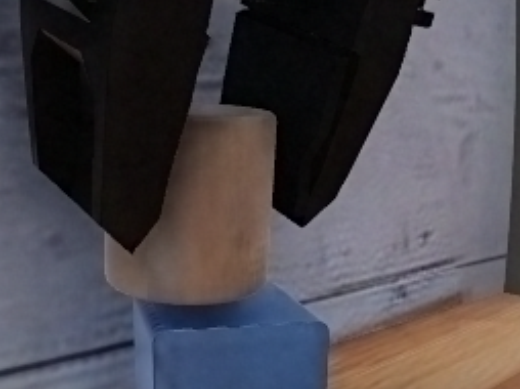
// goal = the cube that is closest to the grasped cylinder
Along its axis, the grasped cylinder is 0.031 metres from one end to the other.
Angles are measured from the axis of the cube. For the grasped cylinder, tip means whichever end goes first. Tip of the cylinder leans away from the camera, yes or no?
Yes
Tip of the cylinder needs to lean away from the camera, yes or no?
No
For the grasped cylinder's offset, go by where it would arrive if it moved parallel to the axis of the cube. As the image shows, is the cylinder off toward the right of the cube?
No
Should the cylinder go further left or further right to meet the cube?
right
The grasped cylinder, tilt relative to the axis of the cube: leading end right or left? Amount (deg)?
left, 2°
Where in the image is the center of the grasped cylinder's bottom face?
(185, 280)
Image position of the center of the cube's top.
(223, 303)
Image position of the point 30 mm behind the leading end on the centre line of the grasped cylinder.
(191, 111)
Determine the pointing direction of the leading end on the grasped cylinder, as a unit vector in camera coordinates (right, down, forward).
[-0.05, 0.96, 0.28]
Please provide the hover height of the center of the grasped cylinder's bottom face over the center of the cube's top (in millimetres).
4 mm
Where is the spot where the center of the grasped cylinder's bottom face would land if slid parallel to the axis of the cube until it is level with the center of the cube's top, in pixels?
(185, 303)
